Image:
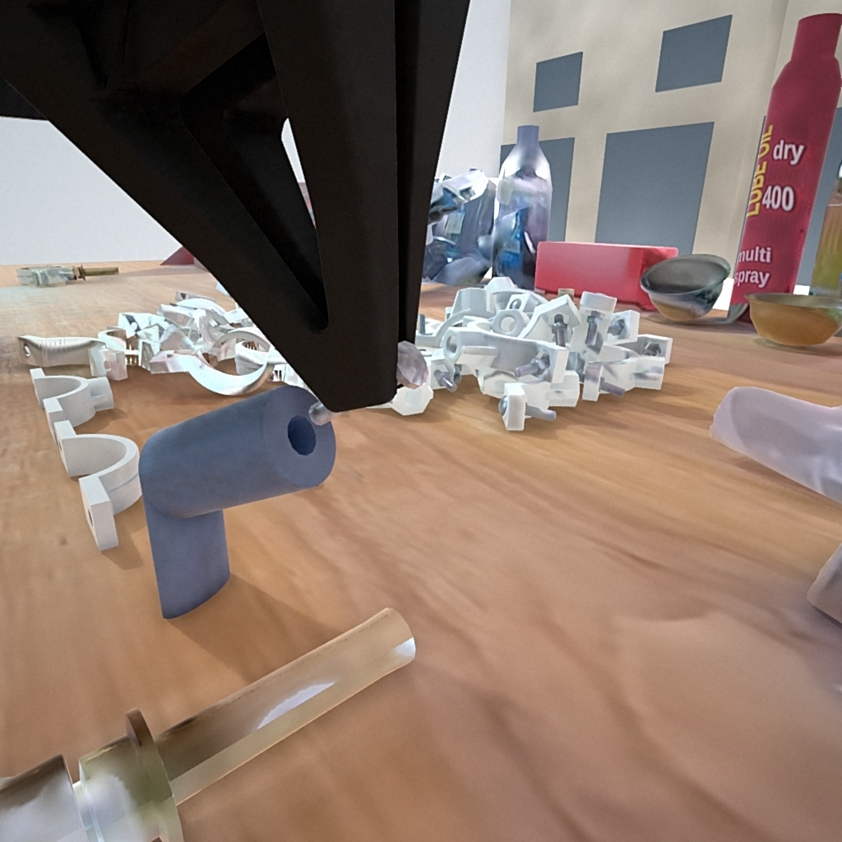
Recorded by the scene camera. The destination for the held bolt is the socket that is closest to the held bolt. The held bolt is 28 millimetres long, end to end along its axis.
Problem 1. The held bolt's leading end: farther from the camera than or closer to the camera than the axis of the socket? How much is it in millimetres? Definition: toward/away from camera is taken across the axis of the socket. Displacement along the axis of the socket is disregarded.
3.5 mm closer
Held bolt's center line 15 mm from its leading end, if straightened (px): [378, 395]
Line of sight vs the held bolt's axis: 44°
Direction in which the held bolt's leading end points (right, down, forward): [-0.73, 0.33, 0.60]
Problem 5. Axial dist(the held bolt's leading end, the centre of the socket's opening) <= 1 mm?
No
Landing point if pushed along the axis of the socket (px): [287, 424]
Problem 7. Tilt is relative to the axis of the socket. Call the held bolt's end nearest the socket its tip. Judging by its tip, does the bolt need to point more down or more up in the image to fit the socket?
up
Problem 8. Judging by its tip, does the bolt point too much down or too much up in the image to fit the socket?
down
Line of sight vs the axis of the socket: 50°
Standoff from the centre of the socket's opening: 8.5 mm
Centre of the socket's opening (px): [302, 435]
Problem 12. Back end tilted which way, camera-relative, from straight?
Toward the camera.
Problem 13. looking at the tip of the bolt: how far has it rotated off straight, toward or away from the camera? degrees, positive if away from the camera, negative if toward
+9°
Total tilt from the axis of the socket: 11°
